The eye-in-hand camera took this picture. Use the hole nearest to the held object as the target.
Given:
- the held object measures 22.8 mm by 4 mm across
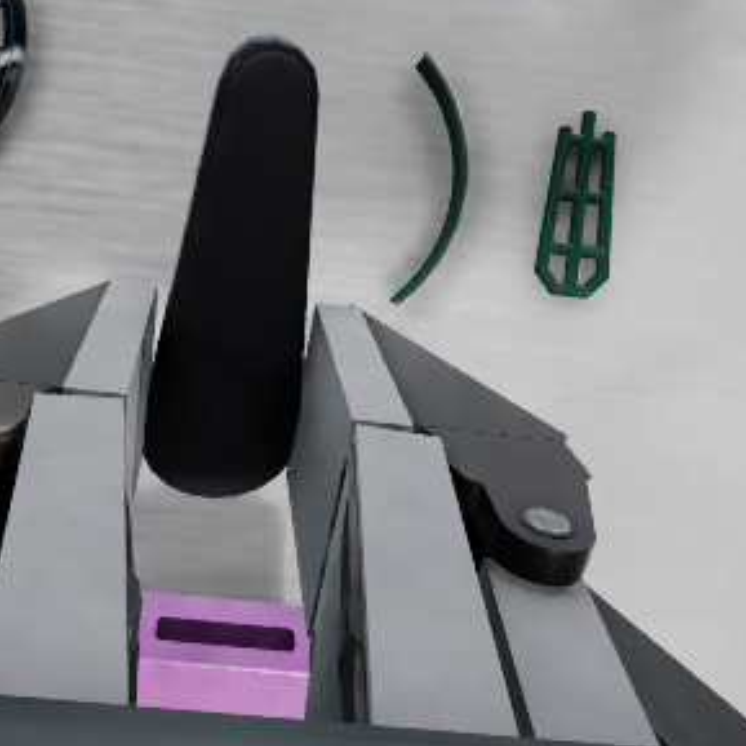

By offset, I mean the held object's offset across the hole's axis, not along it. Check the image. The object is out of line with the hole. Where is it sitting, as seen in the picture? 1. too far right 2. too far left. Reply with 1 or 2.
2
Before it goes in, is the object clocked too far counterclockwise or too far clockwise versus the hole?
counterclockwise
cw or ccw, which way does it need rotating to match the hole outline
cw
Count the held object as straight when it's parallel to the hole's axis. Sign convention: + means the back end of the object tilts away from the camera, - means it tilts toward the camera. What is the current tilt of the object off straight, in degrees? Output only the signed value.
-12
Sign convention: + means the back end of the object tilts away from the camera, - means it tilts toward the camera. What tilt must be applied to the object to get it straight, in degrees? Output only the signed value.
+12
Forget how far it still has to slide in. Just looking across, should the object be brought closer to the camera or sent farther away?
farther away
